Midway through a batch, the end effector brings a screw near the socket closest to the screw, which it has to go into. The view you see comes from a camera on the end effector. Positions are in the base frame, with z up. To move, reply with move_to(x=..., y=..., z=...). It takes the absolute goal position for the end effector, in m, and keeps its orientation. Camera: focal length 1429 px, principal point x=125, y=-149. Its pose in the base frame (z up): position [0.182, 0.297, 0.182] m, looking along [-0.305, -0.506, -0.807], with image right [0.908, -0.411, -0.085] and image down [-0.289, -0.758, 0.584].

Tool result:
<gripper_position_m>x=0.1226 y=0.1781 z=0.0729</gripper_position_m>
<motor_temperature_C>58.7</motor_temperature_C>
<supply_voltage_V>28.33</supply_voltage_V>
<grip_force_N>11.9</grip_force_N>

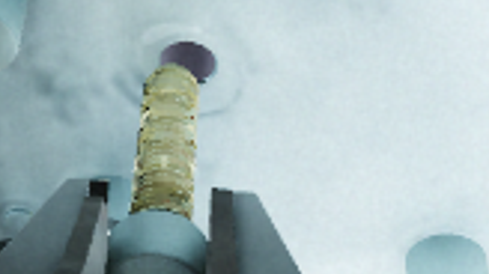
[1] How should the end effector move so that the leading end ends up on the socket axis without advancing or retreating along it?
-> move_to(x=0.1252, y=0.1786, z=0.0729)
